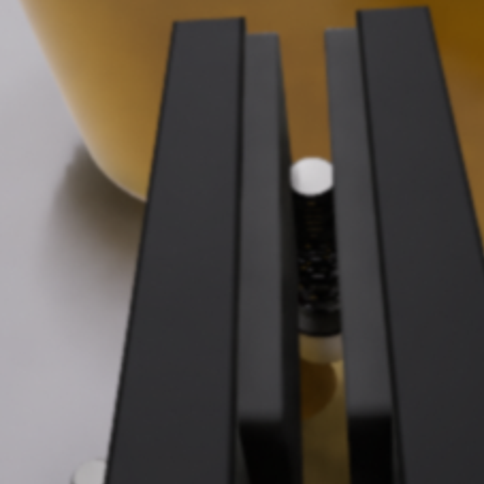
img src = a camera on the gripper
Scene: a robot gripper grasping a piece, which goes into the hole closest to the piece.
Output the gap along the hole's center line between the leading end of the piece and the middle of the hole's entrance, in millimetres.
9.8 mm
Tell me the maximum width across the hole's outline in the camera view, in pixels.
99 px
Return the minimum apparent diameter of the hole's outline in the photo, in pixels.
76 px
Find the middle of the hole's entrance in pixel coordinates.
(287, 383)
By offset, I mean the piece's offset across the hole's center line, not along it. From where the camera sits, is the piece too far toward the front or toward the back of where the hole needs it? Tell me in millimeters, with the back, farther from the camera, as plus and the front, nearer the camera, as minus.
-1.9 mm
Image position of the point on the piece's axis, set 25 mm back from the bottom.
(312, 182)
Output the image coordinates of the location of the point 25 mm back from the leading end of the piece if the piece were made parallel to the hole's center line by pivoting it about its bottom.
(304, 141)
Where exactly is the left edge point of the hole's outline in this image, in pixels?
(237, 389)
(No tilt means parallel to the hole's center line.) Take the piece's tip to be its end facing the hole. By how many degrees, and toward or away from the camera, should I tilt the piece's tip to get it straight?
15 degrees, toward the camera.
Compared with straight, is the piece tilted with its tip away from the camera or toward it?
It's tilted with its tip away from the camera.
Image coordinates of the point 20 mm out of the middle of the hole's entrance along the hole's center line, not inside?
(270, 249)
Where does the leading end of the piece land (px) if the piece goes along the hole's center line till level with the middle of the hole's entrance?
(330, 390)
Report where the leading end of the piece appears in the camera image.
(323, 326)
